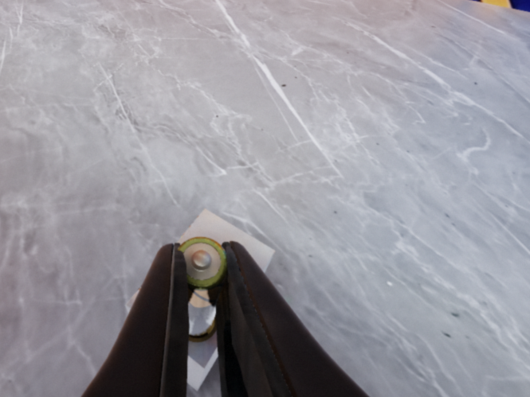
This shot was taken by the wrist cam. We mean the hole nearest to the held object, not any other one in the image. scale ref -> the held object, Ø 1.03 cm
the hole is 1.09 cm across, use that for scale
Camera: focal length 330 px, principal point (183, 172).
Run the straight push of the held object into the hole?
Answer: No. Tilt the held object's top 3 deg to the far side, pivoting on its bottom. Then guide it straight in.
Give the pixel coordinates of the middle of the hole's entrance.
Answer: (196, 318)
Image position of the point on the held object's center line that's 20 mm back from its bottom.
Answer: (197, 297)
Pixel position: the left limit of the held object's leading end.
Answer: (178, 314)
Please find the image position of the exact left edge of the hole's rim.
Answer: (178, 315)
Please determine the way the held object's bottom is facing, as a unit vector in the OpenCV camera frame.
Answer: [0.01, 0.60, 0.80]
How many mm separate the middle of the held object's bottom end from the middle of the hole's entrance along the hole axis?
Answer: 2 mm
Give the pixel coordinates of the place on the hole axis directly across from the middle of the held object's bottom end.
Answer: (196, 315)
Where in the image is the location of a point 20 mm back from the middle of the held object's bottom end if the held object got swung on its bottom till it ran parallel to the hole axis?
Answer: (198, 293)
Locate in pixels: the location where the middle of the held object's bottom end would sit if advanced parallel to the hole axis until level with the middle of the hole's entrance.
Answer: (195, 319)
